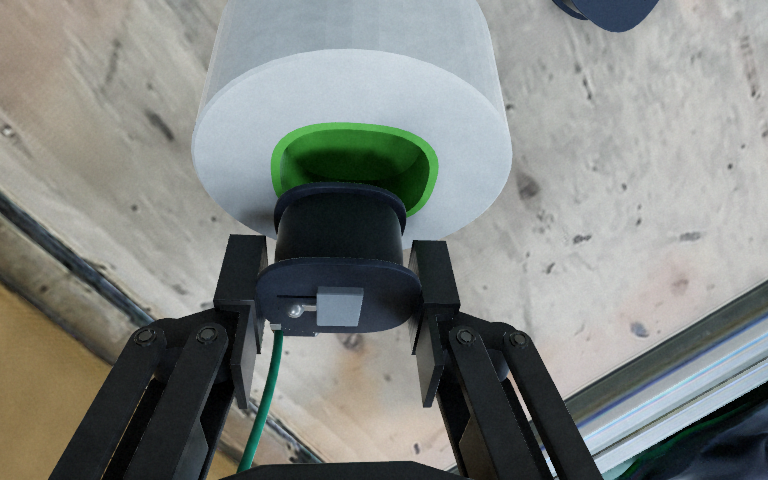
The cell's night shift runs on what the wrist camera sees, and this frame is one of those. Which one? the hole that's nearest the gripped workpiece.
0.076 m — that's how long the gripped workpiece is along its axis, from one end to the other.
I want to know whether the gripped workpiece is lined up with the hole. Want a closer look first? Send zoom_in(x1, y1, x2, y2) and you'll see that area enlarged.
zoom_in(20, 30, 470, 480)
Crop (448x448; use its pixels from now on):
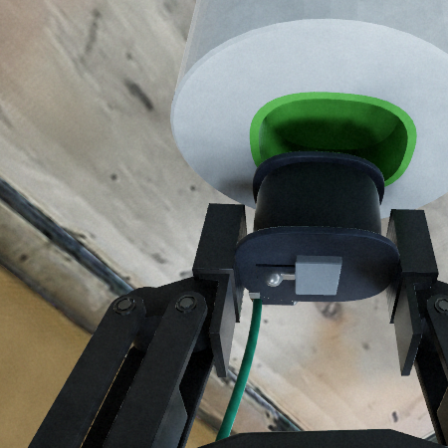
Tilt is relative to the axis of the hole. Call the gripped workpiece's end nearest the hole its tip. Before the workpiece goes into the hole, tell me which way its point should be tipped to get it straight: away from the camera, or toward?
Toward
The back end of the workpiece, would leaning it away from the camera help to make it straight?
Yes
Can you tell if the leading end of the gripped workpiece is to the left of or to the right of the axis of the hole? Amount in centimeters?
Left, 0.3 cm
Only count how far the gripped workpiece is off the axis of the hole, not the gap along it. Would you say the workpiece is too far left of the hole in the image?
Yes
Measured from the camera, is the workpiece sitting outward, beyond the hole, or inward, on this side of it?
Outward
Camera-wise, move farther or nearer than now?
Nearer
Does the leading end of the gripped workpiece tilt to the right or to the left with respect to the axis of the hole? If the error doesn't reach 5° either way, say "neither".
neither
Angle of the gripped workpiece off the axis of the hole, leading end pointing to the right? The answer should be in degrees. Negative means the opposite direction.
0
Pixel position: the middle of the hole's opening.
[333, 150]
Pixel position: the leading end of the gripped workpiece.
[319, 191]
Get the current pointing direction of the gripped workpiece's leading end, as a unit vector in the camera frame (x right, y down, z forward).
[-0.03, -0.85, 0.53]
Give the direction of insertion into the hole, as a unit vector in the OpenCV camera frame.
[-0.02, -0.86, 0.51]
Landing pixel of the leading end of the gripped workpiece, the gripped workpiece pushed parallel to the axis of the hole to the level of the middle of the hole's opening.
[319, 180]
